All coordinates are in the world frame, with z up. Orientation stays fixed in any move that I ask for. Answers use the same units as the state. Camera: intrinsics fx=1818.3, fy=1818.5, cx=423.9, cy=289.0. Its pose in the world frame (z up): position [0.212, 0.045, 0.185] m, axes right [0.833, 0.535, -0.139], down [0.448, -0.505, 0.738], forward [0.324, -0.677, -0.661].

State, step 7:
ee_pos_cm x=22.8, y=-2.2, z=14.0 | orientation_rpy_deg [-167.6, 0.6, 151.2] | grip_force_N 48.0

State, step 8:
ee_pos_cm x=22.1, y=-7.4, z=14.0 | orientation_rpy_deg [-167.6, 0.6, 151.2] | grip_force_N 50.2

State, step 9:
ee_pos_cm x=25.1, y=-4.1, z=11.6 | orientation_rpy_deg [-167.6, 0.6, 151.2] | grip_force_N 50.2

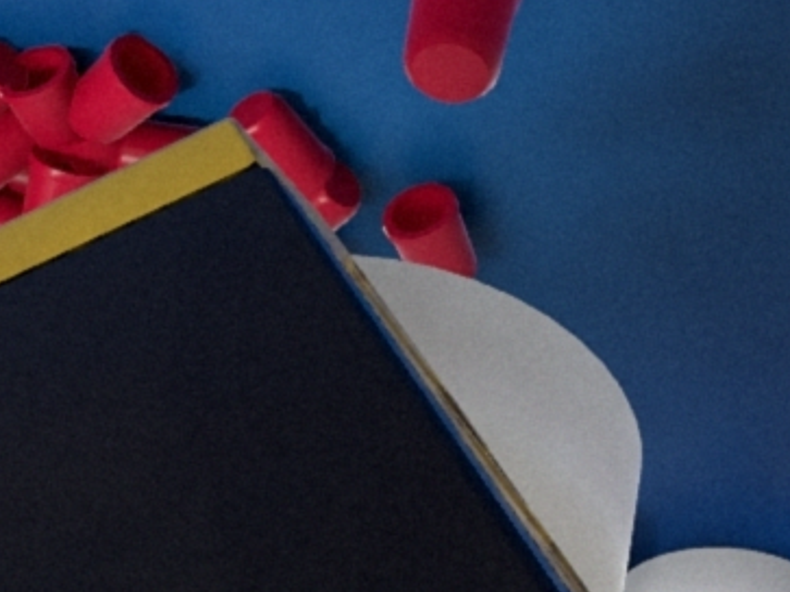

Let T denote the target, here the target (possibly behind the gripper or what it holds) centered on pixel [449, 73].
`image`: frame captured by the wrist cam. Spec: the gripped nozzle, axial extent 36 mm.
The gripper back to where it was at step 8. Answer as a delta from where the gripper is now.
x=-3.0, y=-3.3, z=2.4
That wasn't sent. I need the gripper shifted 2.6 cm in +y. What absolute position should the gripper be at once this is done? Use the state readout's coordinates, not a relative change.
x=25.1, y=-1.5, z=11.6
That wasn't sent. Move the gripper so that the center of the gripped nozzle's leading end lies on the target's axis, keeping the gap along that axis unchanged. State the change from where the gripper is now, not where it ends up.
x=-0.3, y=0.4, z=0.0
